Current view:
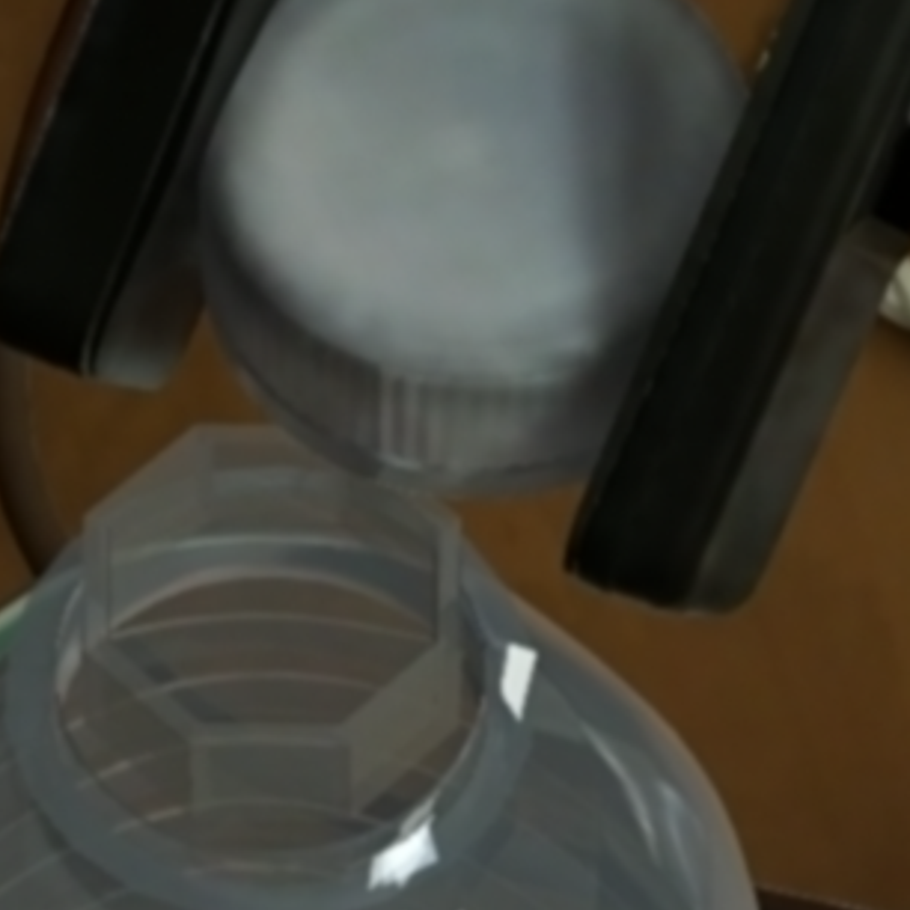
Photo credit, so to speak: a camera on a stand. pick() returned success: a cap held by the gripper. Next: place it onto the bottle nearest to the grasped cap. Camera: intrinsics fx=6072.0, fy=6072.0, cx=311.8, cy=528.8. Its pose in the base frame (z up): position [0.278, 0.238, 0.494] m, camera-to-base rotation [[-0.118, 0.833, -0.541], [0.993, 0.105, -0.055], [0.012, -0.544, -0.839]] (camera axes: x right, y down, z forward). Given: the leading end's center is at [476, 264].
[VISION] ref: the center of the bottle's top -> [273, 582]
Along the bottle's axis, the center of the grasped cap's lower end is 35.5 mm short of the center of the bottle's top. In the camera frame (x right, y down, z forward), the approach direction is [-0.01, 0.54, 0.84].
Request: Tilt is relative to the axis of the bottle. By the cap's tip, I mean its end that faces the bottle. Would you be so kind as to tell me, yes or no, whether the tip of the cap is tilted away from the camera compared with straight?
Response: Yes
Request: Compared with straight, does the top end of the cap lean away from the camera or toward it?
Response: toward
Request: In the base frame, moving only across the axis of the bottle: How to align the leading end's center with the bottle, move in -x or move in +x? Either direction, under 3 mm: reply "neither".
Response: neither
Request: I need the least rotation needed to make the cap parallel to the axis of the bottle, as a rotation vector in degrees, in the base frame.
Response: [-1, -3, 0]
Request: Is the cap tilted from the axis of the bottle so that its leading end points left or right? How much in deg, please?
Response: Right, 1 deg
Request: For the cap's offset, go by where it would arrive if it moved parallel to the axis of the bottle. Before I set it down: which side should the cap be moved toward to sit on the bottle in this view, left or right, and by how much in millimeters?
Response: Left, 10.5 millimeters
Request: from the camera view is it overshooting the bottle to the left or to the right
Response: to the right
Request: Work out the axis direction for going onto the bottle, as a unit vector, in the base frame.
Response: [0.00, 0.00, -1.00]
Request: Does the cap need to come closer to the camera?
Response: No.
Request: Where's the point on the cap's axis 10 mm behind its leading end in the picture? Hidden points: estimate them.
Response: [478, 158]
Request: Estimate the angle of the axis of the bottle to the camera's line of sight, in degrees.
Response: 32 deg
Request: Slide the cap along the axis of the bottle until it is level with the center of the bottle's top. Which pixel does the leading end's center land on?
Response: [455, 625]
